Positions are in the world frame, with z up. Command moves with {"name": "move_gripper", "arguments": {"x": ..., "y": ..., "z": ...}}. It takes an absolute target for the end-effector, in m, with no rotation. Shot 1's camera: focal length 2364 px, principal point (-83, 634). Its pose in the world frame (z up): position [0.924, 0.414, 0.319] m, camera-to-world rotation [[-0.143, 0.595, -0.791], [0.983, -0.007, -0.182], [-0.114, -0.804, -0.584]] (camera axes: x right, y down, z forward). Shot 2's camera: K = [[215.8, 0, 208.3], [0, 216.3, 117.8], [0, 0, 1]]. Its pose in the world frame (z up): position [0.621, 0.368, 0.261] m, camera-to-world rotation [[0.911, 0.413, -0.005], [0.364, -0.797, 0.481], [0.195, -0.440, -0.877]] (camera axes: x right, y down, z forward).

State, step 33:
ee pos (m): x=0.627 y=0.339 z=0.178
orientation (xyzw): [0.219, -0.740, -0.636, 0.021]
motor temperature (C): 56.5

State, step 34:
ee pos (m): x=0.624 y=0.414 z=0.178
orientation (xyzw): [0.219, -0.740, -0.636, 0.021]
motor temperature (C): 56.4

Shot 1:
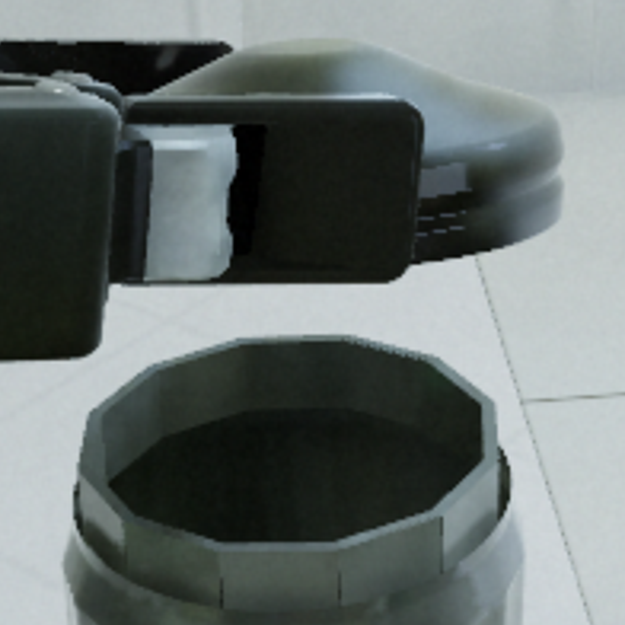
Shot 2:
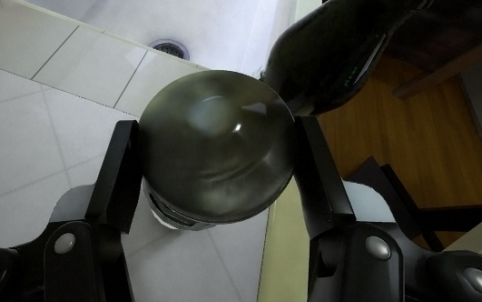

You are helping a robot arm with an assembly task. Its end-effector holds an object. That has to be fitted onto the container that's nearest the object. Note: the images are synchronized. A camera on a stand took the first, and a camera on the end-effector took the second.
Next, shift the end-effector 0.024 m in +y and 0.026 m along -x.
{"name": "move_gripper", "arguments": {"x": 0.598, "y": 0.438, "z": 0.178}}

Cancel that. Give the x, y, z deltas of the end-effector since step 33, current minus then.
x=-0.003 y=0.075 z=0.000

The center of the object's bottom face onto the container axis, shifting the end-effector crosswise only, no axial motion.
{"name": "move_gripper", "arguments": {"x": 0.623, "y": 0.411, "z": 0.178}}
